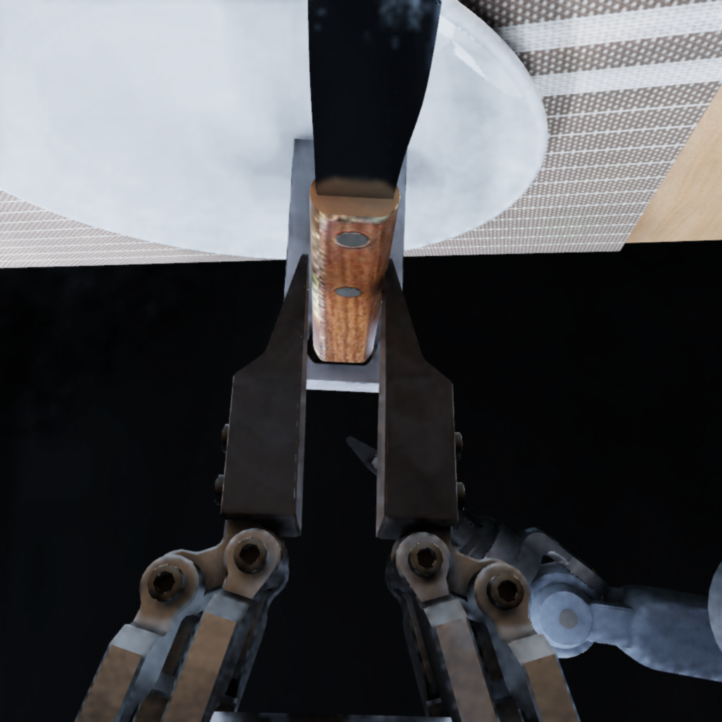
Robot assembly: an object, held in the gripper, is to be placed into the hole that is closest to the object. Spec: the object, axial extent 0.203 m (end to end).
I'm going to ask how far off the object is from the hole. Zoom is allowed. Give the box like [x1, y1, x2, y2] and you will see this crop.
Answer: [300, 280, 430, 410]
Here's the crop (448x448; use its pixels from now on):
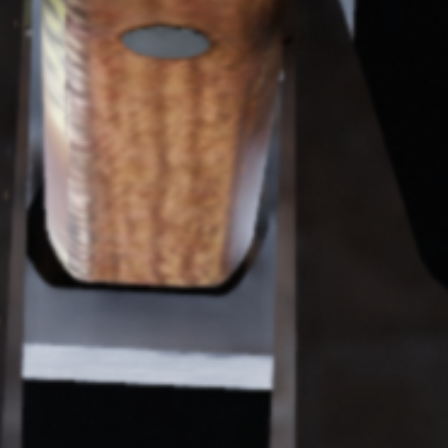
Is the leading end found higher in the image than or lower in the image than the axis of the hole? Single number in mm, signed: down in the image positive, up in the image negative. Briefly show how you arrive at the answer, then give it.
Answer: Leading end at (149, 227), hole at (142, 202)
Gap along the axis ≈ 2.1 mm
Pushed straight in, it lands at (148, 230)
Its miss has a component of 27.7 px down in the image
Scale that way ≈ 10.29 px/mm
Offset = 27.7 / 10.29 = 2.7 mm
=> 2.7
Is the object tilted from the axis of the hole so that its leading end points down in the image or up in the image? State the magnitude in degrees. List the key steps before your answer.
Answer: Leading end at (149, 227)
50 mm back along its center line: (164, 38)
If it were straight, that would be at (174, 116)
The difference has a component of 78.7 px up in the image
At about 13.73 px/mm, that's 78.7 / 13.73 = 5.7 mm
Its tail end leans asin(5.7 / 50) = 7° that way, so its leading end points down in the image
=> Down, 7 degrees
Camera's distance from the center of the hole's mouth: 19.9 cm
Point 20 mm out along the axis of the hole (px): (149, 163)
